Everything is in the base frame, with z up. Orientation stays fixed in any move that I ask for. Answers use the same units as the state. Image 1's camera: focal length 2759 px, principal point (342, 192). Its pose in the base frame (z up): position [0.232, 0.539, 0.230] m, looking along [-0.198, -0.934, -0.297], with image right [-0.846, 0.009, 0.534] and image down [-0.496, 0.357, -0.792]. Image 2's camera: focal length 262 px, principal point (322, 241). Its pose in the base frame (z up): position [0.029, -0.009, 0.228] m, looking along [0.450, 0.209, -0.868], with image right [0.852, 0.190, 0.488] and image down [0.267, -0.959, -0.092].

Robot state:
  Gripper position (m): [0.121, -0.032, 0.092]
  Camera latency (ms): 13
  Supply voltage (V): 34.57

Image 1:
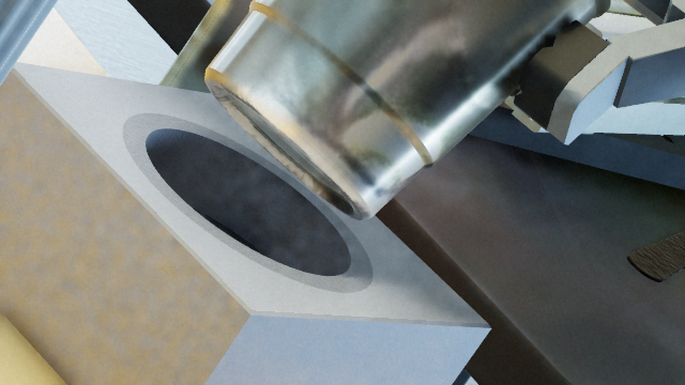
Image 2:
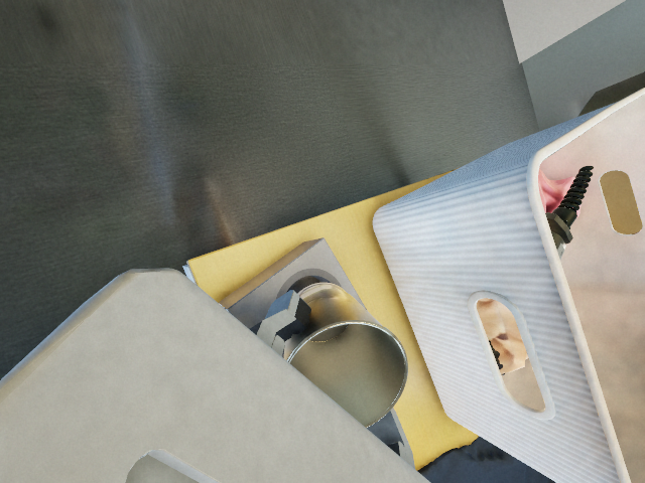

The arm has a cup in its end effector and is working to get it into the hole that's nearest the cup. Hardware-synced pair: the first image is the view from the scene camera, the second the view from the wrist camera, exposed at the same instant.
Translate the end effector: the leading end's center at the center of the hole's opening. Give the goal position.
[0.121, -0.031, 0.078]

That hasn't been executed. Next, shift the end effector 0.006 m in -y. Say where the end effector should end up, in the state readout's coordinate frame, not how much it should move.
[0.121, -0.038, 0.092]
